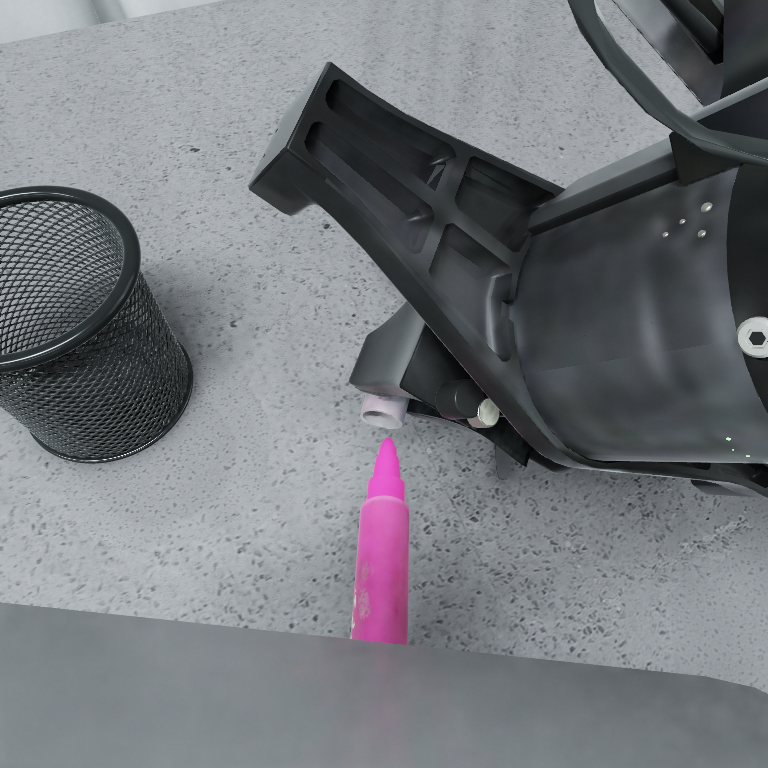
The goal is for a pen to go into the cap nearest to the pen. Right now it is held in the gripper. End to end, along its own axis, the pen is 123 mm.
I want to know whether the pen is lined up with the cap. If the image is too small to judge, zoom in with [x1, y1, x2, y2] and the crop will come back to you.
[320, 380, 450, 510]
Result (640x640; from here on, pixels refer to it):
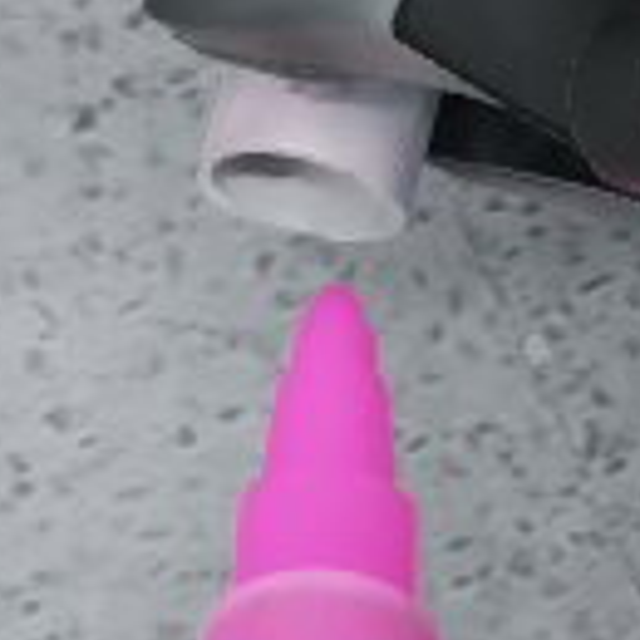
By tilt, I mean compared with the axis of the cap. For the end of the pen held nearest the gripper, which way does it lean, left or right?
right
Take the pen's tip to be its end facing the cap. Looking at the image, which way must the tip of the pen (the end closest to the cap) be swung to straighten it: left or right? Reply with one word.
right
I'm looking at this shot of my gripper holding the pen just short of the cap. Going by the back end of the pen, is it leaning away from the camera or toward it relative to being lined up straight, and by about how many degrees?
Toward the camera, 13°
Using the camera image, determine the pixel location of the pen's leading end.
(336,286)
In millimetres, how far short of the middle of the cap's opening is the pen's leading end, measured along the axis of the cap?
6.1 mm
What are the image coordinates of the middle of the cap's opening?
(298,194)
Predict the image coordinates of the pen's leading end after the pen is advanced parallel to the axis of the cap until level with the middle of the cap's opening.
(356,204)
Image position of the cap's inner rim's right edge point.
(387,218)
